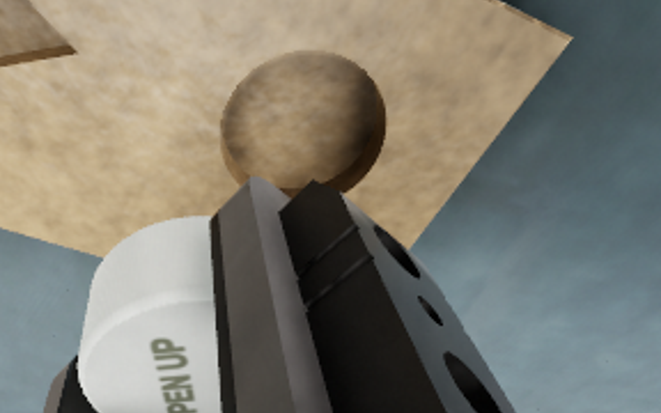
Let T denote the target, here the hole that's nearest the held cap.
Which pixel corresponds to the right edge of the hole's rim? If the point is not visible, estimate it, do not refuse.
(386, 130)
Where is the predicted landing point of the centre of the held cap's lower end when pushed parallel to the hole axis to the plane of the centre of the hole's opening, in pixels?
(211, 169)
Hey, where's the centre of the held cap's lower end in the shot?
(200, 303)
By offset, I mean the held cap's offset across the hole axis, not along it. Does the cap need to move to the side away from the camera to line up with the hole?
No
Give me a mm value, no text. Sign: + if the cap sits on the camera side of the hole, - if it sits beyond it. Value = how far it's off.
-5.4
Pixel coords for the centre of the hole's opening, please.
(302, 137)
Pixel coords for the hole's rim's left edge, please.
(219, 144)
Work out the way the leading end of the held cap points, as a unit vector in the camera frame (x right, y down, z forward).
[-0.07, -0.65, 0.76]
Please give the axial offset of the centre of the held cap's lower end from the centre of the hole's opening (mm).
40.9 mm
